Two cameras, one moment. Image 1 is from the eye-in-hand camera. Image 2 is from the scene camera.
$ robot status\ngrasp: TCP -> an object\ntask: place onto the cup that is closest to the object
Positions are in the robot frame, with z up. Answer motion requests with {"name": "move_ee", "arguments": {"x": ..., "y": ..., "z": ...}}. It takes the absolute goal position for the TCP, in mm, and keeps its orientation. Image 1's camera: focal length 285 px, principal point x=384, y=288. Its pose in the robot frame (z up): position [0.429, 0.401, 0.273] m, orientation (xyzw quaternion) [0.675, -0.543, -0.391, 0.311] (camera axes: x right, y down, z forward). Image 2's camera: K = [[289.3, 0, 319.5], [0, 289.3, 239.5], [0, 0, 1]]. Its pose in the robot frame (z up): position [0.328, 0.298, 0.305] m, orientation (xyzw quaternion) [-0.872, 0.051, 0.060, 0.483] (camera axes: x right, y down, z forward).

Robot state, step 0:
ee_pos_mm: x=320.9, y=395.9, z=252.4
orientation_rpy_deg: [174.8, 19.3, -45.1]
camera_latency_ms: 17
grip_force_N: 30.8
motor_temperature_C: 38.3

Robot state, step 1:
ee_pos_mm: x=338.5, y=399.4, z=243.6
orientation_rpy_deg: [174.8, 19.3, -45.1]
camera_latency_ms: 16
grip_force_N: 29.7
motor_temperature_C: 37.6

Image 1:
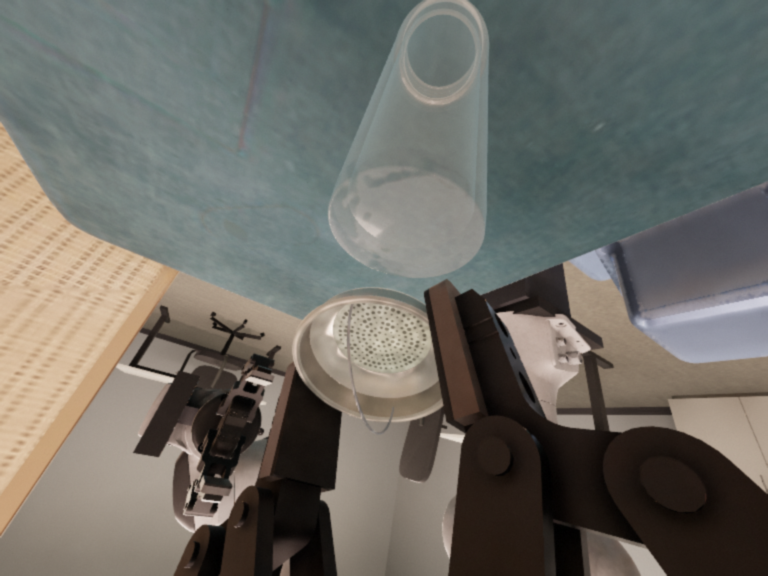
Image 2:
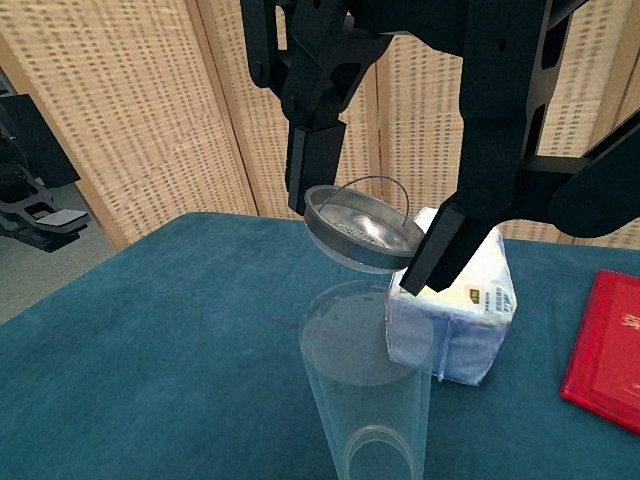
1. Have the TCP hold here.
{"name": "move_ee", "arguments": {"x": 338.5, "y": 399.4, "z": 243.6}}
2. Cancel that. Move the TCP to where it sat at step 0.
{"name": "move_ee", "arguments": {"x": 320.9, "y": 395.9, "z": 252.4}}
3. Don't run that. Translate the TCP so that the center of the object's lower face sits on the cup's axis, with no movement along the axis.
{"name": "move_ee", "arguments": {"x": 339.0, "y": 399.3, "z": 243.6}}
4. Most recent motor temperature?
37.6 C
